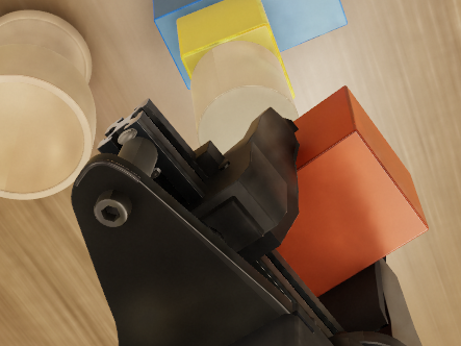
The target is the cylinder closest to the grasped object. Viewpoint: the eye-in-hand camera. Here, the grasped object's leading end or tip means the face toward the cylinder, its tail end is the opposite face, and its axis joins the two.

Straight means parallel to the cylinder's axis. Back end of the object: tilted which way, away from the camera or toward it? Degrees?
Toward the camera, 12°

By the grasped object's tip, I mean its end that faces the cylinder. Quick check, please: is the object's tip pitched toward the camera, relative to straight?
No

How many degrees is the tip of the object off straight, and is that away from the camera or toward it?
12°, away from the camera

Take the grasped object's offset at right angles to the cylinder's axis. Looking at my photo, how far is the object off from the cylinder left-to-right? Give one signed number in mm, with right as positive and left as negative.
+4 mm

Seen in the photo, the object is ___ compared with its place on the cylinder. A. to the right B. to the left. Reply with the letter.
A

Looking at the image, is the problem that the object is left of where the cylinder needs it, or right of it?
It's right of it.

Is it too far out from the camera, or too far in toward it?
Too far out from the camera, 3 mm.

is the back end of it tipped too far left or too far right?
left

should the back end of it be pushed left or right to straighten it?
right
